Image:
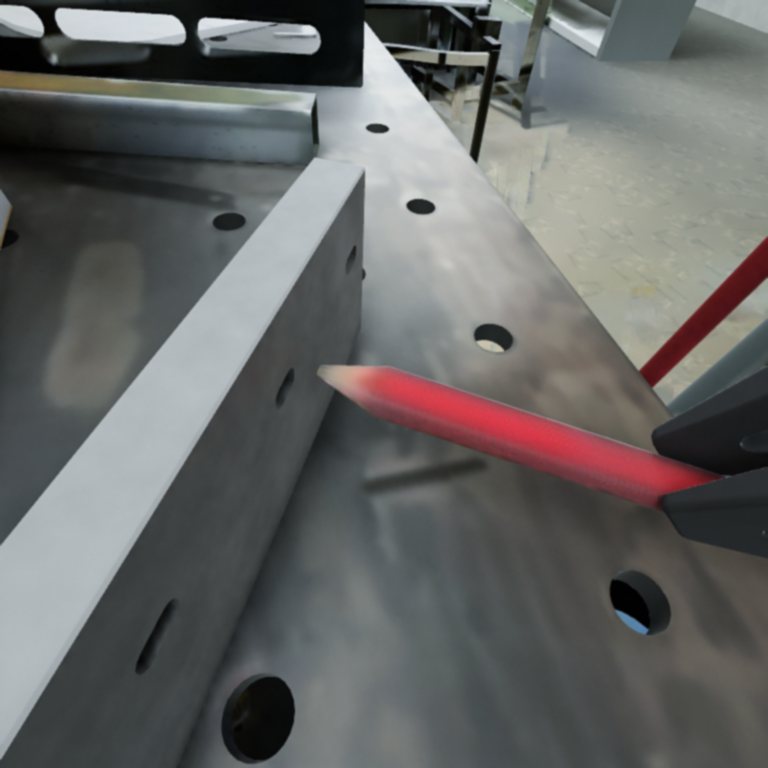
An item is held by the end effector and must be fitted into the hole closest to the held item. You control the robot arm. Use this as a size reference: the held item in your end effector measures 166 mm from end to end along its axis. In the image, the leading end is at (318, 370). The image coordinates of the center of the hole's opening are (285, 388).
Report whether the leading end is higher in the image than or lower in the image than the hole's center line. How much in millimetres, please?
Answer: 6 mm higher

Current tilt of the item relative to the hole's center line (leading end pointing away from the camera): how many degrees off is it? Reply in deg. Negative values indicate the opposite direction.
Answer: -5

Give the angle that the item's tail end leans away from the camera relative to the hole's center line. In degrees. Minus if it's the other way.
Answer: +5

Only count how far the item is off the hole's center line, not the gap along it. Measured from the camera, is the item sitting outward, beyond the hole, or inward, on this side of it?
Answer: Inward

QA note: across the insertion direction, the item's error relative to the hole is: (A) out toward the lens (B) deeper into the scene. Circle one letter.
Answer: A

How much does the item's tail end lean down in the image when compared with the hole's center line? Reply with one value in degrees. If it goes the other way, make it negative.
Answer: +4

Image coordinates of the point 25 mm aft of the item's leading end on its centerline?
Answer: (423, 404)

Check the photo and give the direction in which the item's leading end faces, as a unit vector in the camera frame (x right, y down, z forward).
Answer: [-0.95, -0.31, 0.02]

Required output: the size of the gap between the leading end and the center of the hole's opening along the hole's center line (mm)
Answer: 7

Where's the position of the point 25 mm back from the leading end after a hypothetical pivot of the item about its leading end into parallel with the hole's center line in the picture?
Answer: (426, 396)

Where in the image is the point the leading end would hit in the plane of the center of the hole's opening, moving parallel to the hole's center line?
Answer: (289, 363)

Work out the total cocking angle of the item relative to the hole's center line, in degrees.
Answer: 7
